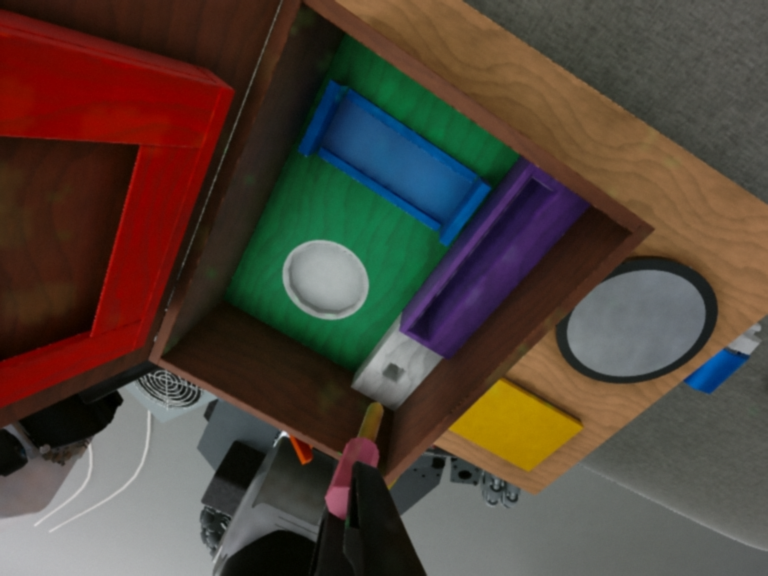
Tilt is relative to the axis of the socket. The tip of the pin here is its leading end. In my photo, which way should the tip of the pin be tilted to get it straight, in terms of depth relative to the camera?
Toward the camera

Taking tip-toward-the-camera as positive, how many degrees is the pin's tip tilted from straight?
-13 degrees

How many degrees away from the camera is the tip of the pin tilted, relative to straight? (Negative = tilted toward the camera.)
13°

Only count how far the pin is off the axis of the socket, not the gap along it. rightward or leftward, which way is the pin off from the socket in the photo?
leftward

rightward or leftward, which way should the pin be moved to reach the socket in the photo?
rightward

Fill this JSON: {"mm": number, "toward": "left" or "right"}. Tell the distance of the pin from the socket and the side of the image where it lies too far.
{"mm": 4.6, "toward": "left"}

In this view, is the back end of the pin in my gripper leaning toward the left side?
Yes

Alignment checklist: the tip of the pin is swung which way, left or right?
right

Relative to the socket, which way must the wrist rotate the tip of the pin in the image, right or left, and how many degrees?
Left, 3 degrees
